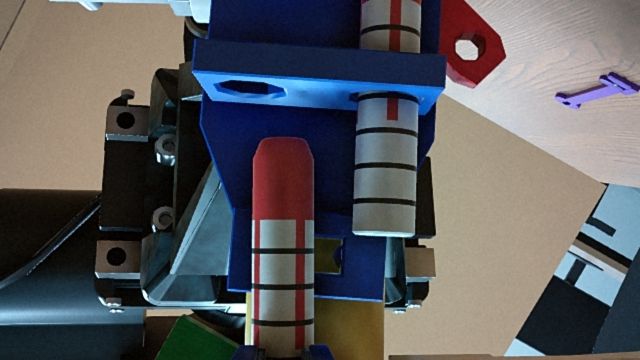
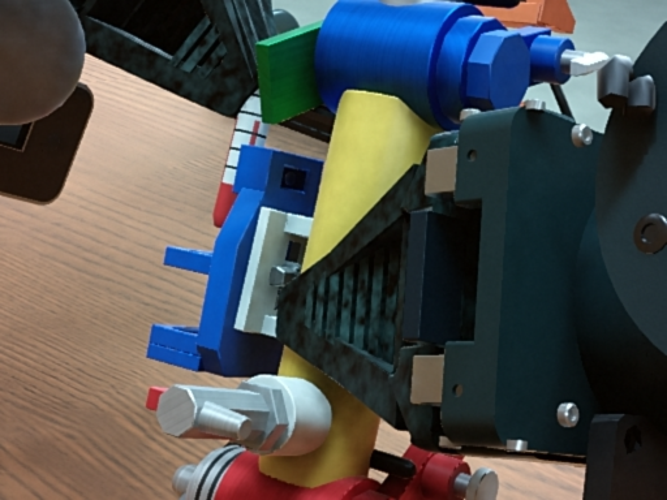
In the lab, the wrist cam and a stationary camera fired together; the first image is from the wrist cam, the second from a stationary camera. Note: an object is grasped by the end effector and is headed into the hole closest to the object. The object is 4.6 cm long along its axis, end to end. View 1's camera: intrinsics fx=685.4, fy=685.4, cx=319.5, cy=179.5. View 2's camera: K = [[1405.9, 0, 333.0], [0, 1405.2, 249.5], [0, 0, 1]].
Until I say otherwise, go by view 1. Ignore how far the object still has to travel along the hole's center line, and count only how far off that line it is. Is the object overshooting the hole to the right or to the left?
right
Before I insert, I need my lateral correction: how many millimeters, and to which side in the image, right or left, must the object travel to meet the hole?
5 mm, left
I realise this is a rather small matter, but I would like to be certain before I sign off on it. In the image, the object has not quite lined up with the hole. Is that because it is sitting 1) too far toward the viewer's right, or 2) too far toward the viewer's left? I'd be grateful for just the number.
1
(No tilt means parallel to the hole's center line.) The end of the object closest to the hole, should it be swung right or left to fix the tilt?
It should be swung right.
